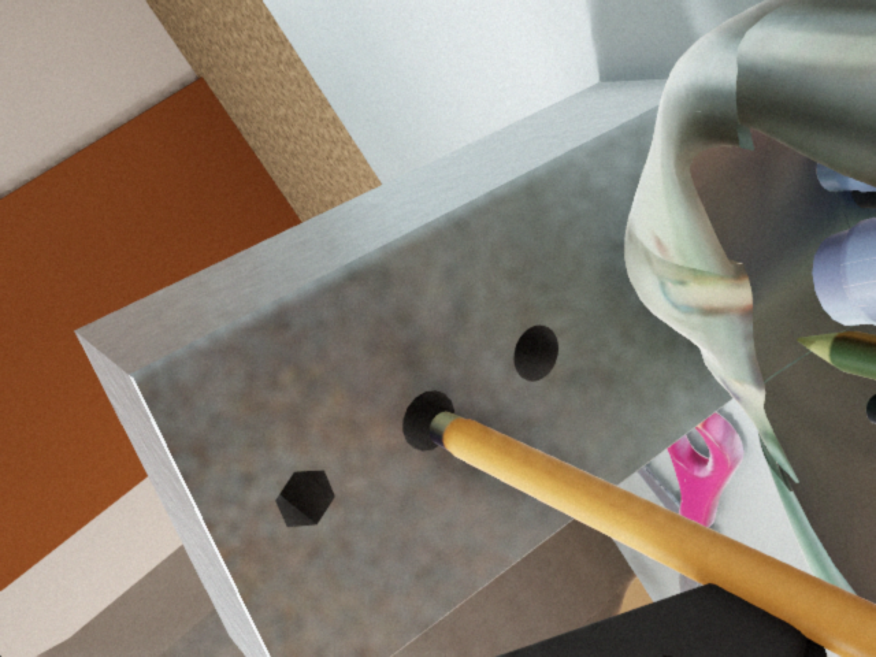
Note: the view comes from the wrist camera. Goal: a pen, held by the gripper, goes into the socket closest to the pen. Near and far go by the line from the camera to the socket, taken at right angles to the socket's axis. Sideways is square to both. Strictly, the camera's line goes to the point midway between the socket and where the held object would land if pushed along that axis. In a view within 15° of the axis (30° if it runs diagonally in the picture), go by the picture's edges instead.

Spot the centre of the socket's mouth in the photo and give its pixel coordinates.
(429, 420)
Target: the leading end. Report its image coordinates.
(439, 426)
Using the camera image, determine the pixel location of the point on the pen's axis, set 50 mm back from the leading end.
(636, 522)
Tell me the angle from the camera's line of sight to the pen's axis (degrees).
41°
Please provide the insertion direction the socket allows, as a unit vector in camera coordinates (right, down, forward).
[-0.55, -0.19, 0.81]
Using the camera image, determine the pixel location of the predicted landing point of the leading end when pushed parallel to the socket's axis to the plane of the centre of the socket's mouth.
(437, 425)
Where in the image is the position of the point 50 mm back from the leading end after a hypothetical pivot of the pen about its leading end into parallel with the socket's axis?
(626, 517)
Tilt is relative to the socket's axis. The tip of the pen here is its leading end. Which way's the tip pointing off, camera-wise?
Toward the camera.
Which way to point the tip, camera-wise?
Away from the camera.
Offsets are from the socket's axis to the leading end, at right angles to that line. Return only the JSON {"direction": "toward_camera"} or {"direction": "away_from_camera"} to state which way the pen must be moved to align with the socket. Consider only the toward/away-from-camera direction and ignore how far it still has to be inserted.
{"direction": "toward_camera"}
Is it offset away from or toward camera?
Away
